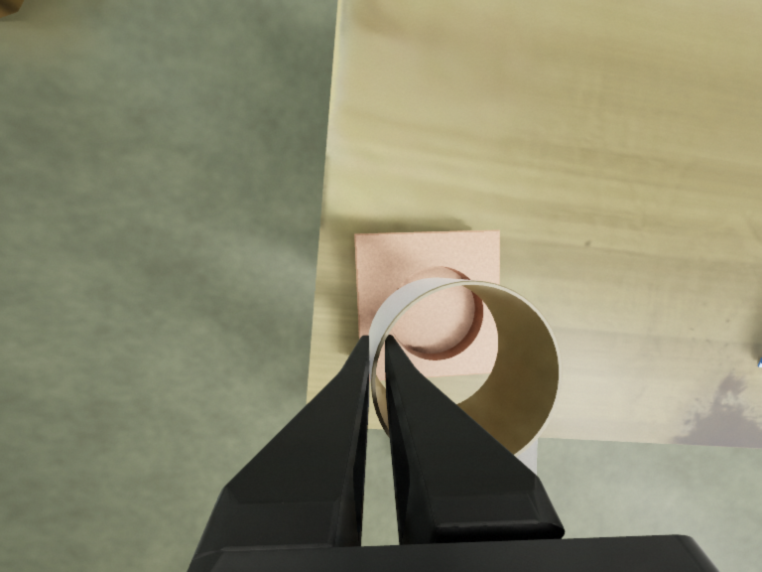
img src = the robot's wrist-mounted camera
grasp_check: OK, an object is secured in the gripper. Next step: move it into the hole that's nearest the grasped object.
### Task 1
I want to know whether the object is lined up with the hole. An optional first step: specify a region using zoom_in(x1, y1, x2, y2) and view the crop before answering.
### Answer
zoom_in(310, 200, 560, 450)
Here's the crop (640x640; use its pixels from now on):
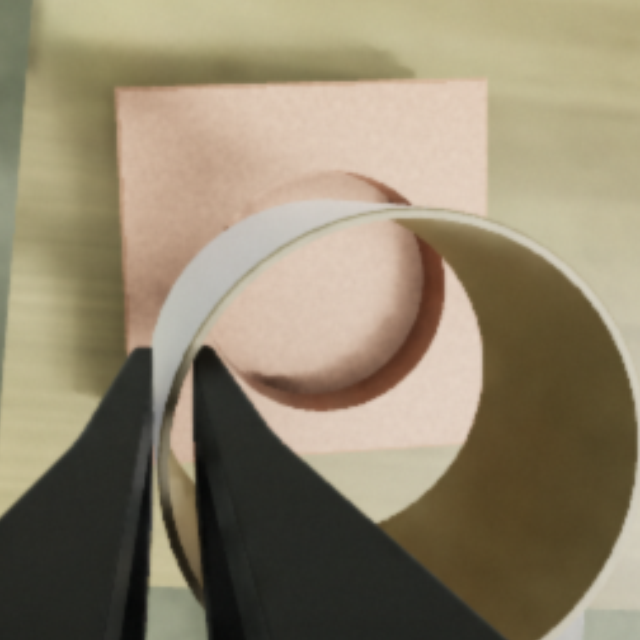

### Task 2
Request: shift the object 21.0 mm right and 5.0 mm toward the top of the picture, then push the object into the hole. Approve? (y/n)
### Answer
Yes. It's already straight, so go ahead.
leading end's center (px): [322, 373]
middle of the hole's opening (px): [327, 292]
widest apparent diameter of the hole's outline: 244 px
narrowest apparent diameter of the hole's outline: 234 px
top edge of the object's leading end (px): [323, 199]
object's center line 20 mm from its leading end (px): [351, 401]
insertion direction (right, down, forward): [-0.08, -0.09, 0.99]
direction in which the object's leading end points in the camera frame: [-0.08, -0.06, 1.00]
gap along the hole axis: 67.7 mm
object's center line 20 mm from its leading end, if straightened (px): [350, 404]
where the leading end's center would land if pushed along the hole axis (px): [264, 308]
